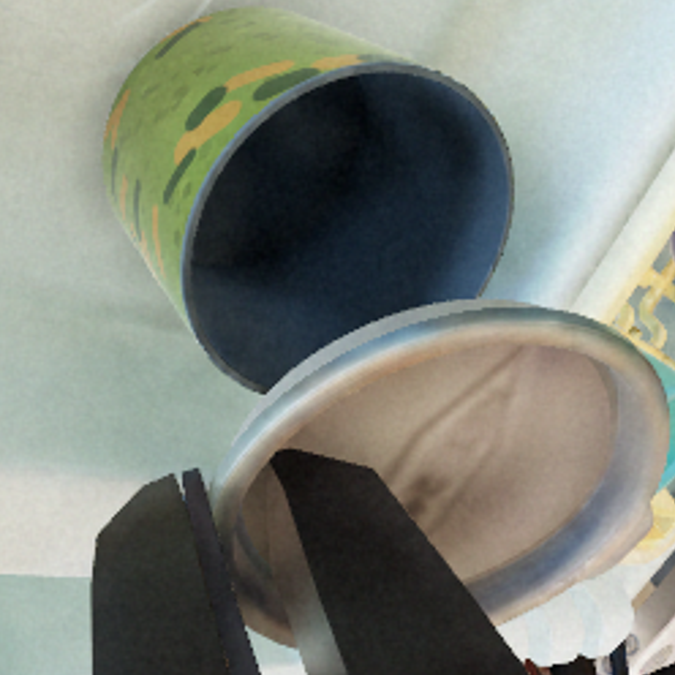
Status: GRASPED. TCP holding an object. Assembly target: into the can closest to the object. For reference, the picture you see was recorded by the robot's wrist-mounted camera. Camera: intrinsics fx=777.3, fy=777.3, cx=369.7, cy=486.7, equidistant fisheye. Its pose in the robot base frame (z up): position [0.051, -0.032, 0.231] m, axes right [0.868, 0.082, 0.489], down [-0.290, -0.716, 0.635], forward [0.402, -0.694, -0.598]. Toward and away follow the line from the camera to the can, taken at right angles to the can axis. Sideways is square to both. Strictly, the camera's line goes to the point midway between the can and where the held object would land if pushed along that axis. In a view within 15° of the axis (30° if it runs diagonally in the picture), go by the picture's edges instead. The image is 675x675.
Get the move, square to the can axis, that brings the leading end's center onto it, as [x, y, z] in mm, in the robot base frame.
[9.7, 14.2, 0.0]
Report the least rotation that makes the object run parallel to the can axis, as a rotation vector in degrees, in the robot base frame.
[-3, 13, 0]
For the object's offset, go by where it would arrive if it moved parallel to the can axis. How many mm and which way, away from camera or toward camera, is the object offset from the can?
4.4 mm away from the camera.
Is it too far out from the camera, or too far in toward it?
Too far out from the camera, 4.4 mm.
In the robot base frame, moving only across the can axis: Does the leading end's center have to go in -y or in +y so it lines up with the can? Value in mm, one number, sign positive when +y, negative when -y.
14.2
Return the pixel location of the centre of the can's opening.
[364, 246]
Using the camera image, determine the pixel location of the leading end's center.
[434, 474]
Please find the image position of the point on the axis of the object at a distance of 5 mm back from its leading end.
[446, 501]
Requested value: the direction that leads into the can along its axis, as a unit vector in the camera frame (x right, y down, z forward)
[-0.49, -0.64, 0.60]
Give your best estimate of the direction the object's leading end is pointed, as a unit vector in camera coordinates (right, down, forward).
[-0.27, -0.72, 0.63]
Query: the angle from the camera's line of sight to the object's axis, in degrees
51.6°
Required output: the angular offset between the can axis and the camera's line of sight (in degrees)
40.0°
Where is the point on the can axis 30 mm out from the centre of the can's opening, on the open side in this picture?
[468, 338]
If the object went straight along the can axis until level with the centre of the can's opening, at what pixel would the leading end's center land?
[308, 329]
